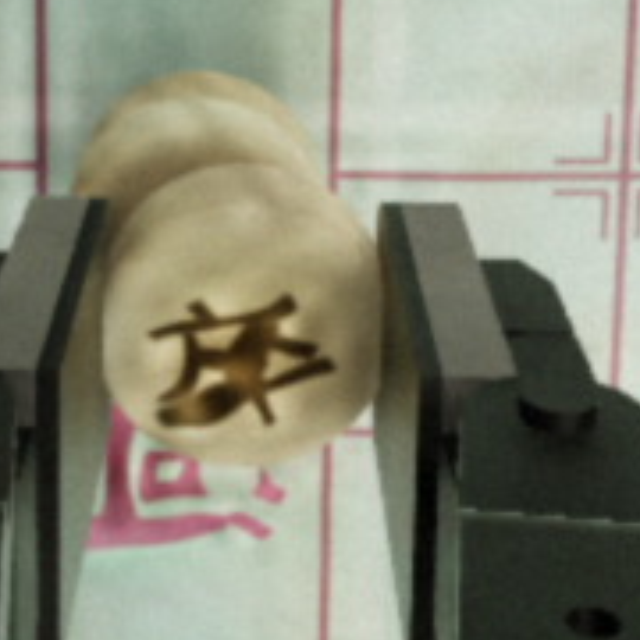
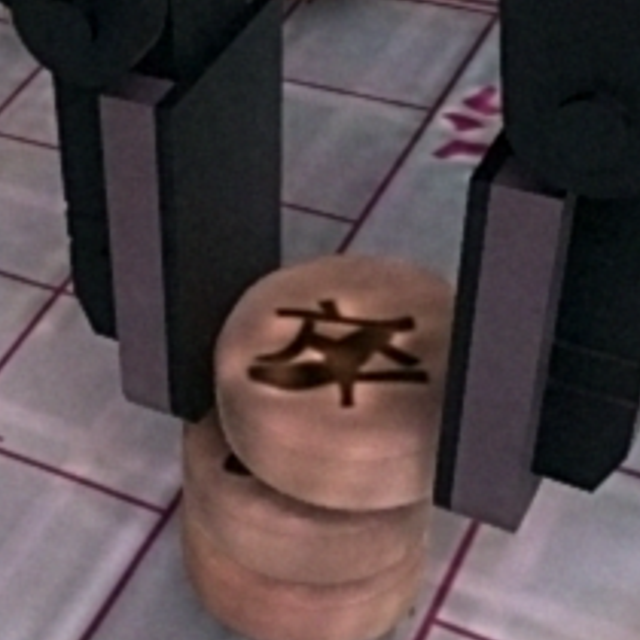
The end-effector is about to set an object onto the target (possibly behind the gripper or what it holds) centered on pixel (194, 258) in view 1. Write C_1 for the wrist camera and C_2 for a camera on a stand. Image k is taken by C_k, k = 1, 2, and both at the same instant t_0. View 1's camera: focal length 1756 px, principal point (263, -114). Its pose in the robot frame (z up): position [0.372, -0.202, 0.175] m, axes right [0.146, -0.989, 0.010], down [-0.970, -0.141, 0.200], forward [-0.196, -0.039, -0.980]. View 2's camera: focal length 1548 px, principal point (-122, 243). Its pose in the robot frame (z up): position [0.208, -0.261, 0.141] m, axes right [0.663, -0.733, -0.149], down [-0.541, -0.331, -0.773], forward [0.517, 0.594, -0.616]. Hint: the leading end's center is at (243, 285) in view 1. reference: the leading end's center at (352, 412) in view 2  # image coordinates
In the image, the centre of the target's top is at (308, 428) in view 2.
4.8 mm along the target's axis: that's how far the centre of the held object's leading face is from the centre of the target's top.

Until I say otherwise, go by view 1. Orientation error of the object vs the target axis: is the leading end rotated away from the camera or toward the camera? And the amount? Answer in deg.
Toward, 5.2°

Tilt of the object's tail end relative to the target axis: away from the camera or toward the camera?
Away

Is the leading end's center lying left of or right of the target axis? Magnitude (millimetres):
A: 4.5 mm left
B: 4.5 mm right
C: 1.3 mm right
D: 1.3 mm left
B
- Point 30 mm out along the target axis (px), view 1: (183, 422)
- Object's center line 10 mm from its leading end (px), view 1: (242, 346)
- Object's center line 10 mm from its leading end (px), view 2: (351, 341)
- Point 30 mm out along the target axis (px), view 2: (316, 189)
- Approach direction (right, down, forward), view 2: [0.15, 0.77, 0.62]
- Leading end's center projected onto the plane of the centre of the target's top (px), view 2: (350, 446)
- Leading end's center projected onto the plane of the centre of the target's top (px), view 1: (243, 263)

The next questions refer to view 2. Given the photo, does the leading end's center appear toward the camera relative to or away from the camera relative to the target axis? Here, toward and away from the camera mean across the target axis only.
Toward

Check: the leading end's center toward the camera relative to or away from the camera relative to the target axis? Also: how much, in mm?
Toward, 2.0 mm
